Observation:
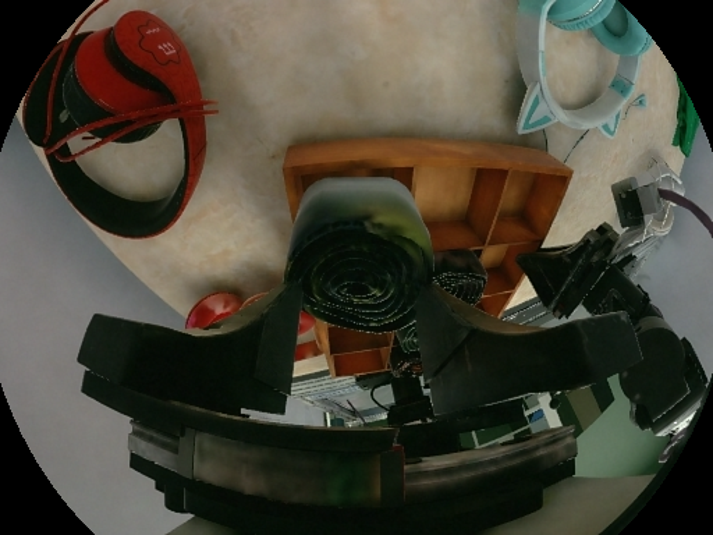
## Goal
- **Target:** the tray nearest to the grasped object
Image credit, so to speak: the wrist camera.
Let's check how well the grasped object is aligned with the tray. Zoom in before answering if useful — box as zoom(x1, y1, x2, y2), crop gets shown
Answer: zoom(260, 80, 500, 320)
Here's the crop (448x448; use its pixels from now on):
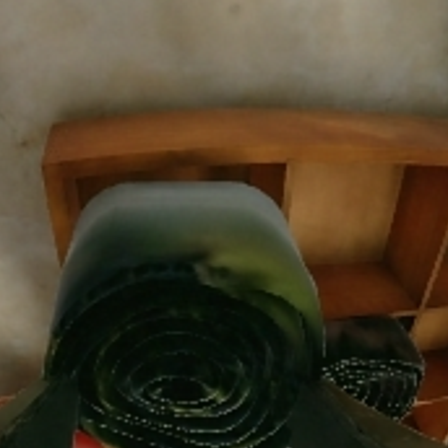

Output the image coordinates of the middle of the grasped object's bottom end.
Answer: (181, 274)

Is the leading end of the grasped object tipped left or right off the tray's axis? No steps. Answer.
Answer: right

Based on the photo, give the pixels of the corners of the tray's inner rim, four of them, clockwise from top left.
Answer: (62, 179), (287, 162), (267, 325), (92, 345)

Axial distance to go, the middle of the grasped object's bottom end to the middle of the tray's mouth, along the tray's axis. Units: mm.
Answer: 9.0 mm

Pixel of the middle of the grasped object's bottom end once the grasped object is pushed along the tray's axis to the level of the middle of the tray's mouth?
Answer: (178, 261)

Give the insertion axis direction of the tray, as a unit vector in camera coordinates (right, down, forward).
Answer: [-0.15, -0.70, 0.70]

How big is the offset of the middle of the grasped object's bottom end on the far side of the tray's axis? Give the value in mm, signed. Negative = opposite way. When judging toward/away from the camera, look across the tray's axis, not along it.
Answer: 0.1

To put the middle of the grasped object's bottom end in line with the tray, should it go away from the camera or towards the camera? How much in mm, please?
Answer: towards, 0.1 mm

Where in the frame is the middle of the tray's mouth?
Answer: (180, 261)

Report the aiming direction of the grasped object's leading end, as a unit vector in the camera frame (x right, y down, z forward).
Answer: [0.01, -0.68, 0.74]

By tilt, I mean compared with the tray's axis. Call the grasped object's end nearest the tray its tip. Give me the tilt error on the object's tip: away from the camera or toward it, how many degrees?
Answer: Away from the camera, 4°

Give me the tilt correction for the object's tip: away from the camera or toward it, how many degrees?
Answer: Toward the camera, 4°

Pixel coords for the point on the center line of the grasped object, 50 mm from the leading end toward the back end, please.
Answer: (180, 366)
